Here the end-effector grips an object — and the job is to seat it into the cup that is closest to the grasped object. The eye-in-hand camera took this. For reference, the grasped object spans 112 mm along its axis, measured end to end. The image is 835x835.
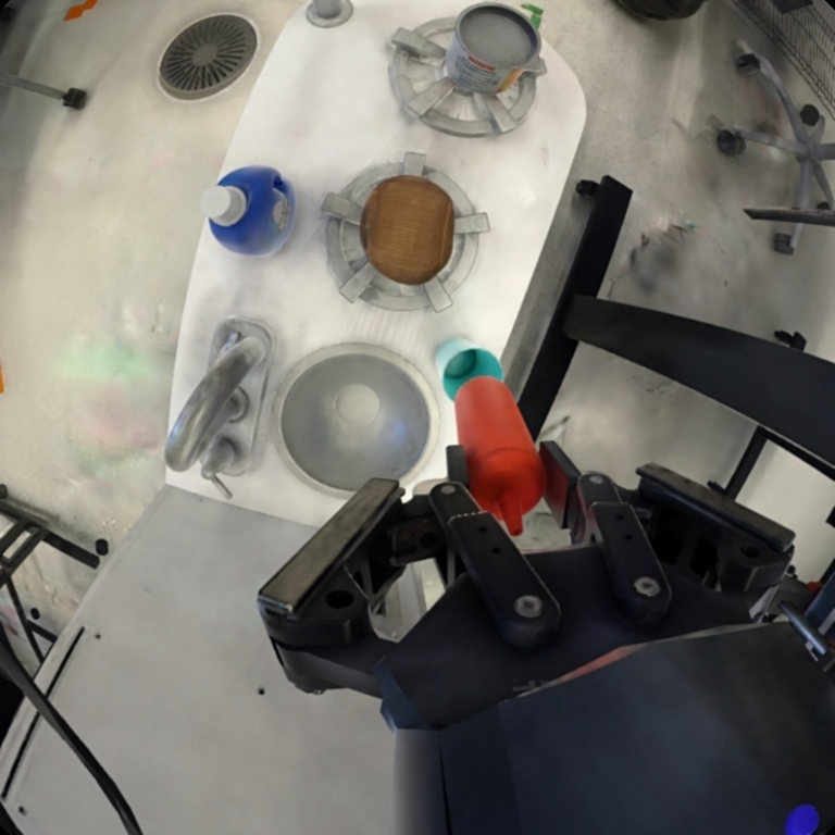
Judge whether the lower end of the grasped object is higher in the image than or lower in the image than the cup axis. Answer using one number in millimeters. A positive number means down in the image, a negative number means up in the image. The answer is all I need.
-7.5
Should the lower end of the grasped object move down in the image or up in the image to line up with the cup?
down
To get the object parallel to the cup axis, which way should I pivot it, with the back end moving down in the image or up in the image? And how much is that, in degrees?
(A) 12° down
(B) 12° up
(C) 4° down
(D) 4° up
D
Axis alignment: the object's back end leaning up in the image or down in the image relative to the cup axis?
down
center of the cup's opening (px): (473, 378)
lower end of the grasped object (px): (483, 402)
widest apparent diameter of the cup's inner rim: 60 px
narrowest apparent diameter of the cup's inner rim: 56 px
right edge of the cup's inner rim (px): (502, 377)
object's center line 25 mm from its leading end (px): (488, 421)
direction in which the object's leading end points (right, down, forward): [0.04, -0.43, 0.90]
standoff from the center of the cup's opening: 75.3 mm
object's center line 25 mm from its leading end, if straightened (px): (495, 418)
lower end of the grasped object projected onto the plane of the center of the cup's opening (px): (457, 369)
